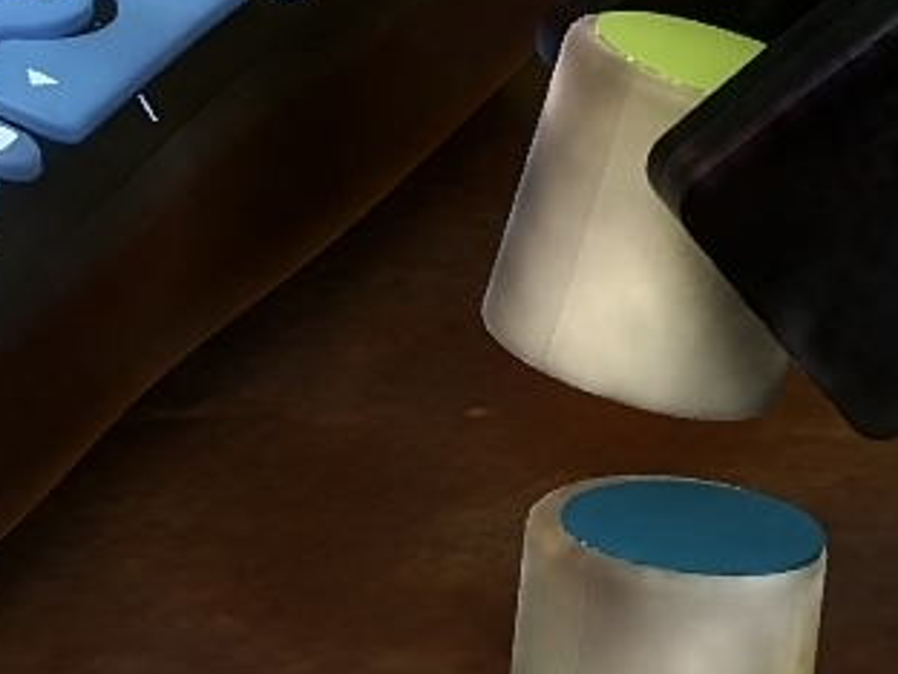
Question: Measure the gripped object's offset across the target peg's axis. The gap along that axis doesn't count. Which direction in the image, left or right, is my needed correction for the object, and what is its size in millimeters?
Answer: Right, 4.0 mm

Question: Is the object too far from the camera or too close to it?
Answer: Too close to the camera, by 3.5 mm.

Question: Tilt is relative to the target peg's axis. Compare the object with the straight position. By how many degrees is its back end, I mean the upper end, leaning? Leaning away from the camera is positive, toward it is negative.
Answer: +3.2°

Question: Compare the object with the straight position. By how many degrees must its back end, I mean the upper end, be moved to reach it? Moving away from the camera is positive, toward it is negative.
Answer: -3.2°

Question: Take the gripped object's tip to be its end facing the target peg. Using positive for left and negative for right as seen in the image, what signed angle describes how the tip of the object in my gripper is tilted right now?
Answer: 11.0°

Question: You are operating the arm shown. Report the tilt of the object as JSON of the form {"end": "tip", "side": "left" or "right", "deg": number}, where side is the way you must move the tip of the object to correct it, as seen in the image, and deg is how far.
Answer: {"end": "tip", "side": "right", "deg": 11.0}
